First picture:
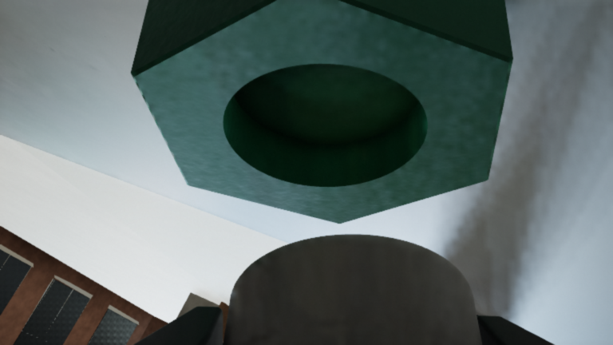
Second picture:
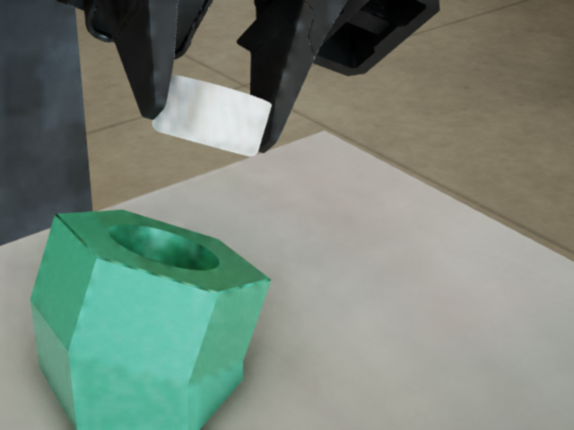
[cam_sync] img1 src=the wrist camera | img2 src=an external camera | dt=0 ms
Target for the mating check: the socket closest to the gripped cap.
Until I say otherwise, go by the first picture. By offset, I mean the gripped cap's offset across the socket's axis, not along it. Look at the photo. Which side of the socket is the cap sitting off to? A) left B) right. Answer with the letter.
B

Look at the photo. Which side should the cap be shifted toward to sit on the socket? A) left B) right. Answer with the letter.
A

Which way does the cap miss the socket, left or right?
right

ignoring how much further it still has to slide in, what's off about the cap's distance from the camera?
it's too close

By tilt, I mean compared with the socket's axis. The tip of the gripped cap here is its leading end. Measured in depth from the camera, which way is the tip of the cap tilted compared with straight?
Away from the camera
